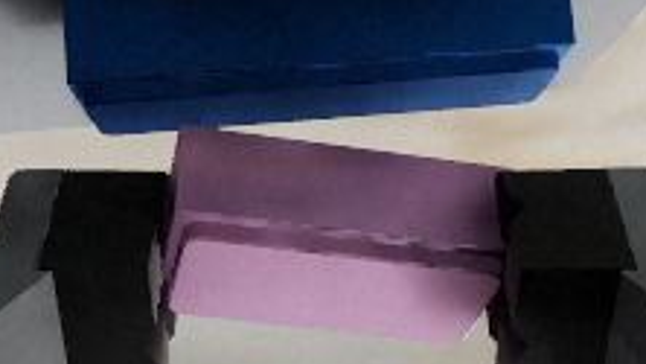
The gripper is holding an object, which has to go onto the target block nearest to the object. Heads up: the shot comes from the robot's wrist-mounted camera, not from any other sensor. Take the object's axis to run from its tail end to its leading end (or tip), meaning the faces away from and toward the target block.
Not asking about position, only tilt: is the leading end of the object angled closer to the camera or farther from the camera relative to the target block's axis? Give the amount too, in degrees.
Farther, 26°

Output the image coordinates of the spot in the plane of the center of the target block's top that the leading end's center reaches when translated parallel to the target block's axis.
x=322, y=103

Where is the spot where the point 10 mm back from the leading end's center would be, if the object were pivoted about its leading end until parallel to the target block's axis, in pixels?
x=339, y=295

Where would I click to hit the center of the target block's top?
x=320, y=104

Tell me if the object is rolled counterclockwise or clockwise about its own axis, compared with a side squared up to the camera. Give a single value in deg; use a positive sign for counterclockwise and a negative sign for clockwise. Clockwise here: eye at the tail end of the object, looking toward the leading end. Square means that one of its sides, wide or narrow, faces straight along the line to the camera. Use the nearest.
-14

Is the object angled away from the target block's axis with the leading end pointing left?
No

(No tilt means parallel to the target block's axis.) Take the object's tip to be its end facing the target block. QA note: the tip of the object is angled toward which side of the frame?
Right

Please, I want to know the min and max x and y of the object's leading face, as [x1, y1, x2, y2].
[159, 123, 513, 256]

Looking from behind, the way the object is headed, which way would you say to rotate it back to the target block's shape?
Counterclockwise.

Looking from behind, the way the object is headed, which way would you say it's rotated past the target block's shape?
Clockwise.

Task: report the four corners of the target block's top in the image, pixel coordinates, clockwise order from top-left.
x=80, y=106, x=566, y=67, x=536, y=103, x=100, y=138

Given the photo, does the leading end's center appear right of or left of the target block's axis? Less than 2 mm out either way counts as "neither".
neither

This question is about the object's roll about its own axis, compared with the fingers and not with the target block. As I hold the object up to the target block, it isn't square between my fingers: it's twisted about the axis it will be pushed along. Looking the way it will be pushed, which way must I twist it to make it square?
Counterclockwise

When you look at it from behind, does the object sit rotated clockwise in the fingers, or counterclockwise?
clockwise
